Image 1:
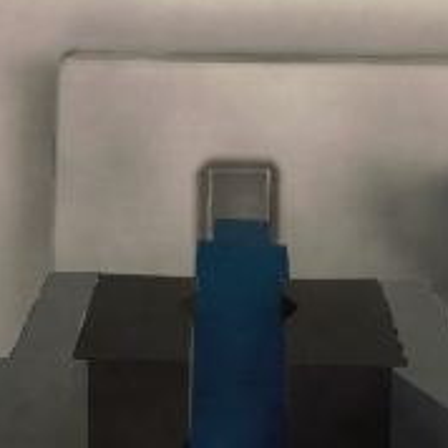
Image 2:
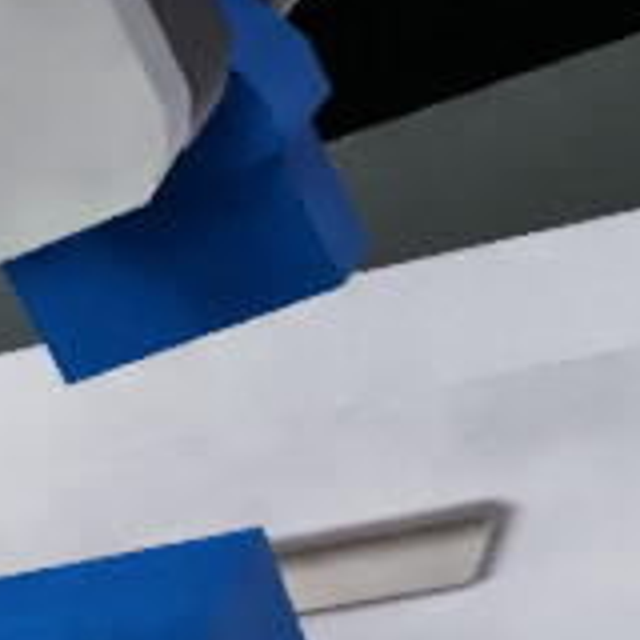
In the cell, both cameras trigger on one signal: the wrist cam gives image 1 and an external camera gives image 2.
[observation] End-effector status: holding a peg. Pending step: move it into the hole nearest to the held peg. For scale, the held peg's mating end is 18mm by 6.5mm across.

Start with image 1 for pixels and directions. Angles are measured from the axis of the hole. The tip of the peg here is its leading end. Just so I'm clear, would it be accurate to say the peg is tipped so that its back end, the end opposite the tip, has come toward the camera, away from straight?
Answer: No
